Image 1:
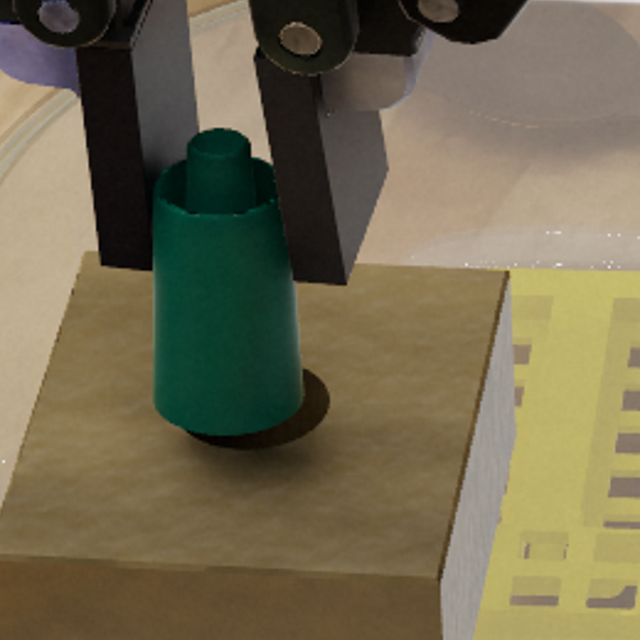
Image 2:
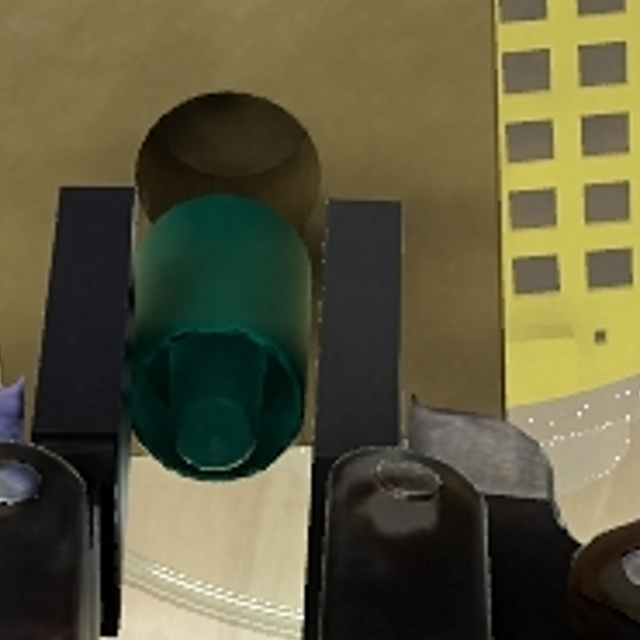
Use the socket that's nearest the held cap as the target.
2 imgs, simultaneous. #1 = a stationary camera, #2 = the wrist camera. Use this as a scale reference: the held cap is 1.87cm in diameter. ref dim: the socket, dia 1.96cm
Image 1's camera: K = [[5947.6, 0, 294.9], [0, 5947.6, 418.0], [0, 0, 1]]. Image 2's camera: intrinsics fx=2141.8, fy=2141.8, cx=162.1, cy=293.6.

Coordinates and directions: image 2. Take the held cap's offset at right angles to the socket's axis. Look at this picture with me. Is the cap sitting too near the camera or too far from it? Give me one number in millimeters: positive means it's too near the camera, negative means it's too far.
-8 mm
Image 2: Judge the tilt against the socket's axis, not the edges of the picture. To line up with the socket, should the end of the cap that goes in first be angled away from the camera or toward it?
toward
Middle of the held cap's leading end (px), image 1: [228, 396]
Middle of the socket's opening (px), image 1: [251, 403]
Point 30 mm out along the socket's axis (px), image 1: [238, 205]
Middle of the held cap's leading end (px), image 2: [221, 278]
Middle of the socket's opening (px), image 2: [228, 177]
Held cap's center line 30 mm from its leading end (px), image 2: [215, 404]
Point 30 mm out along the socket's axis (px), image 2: [221, 312]
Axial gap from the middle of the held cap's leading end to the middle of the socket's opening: 7 mm
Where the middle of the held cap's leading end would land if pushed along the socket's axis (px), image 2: [223, 248]
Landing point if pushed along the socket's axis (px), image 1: [231, 441]
